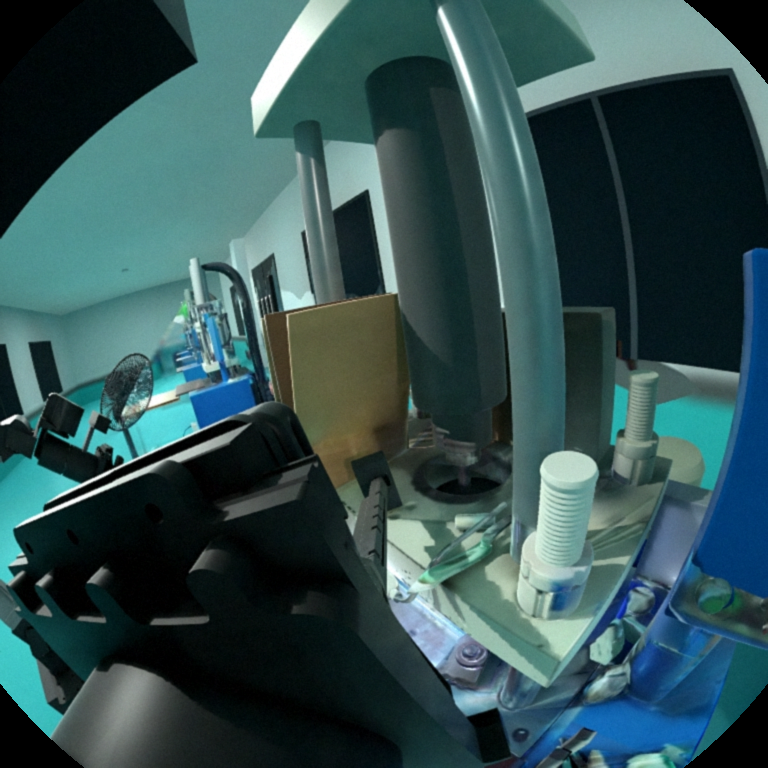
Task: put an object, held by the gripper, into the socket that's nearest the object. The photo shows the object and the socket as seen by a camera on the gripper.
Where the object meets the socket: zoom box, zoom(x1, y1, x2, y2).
zoom(340, 440, 440, 540)
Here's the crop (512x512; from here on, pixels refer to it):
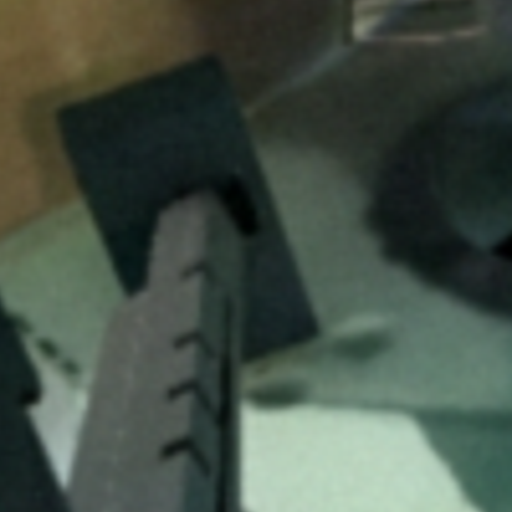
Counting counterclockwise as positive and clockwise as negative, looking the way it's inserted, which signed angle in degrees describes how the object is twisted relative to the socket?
12°
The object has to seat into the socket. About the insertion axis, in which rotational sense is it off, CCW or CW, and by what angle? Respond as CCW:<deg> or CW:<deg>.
CCW:12
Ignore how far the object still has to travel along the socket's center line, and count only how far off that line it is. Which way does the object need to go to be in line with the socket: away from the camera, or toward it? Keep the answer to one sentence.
It needs to go away from the camera.
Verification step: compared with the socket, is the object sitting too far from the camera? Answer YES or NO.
NO
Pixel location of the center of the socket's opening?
[217, 213]
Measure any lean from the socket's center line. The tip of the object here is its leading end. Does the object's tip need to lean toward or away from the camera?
It needs to lean toward the camera.
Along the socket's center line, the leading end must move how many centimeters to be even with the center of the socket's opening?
0.9 cm
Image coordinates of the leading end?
[201, 226]
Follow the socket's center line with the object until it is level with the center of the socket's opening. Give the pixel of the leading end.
[193, 203]
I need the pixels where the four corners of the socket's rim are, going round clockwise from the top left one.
[172, 194], [239, 169], [262, 231], [196, 255]
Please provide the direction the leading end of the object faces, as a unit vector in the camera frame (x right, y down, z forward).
[0.01, 0.02, 1.00]
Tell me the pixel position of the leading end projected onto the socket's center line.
[226, 235]
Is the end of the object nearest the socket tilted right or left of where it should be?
right
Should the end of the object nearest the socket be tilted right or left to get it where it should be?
left
